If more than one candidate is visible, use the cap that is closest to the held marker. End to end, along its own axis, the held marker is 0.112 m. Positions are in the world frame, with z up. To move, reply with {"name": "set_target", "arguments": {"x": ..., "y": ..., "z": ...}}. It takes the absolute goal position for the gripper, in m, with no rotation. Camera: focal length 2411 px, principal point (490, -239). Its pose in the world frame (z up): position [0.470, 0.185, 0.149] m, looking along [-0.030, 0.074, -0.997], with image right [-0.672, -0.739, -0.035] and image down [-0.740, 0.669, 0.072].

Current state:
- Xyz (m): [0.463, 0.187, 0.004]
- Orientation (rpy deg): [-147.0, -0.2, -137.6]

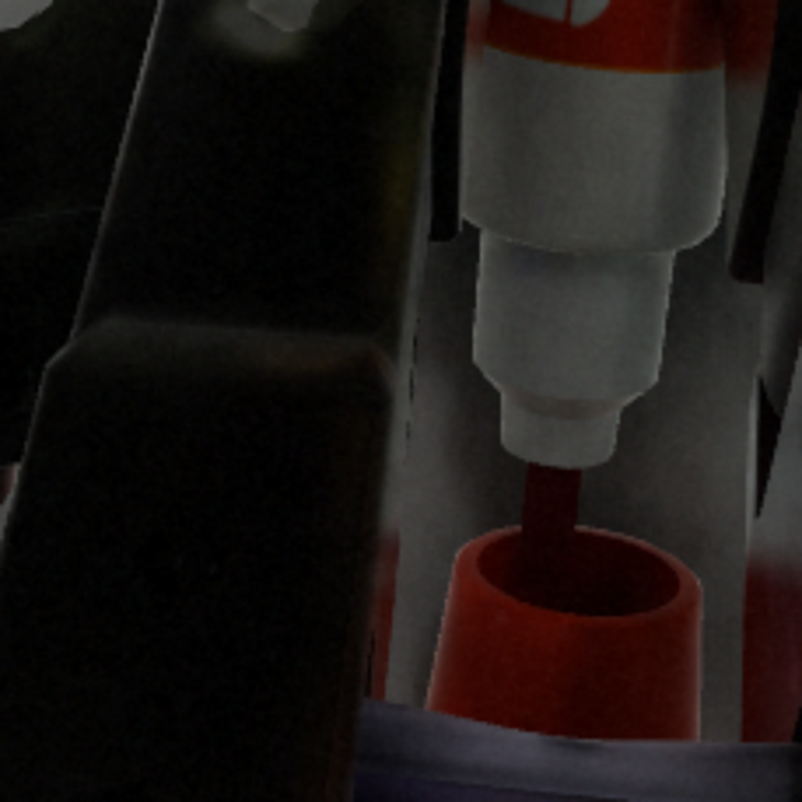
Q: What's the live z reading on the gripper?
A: 0.004 m
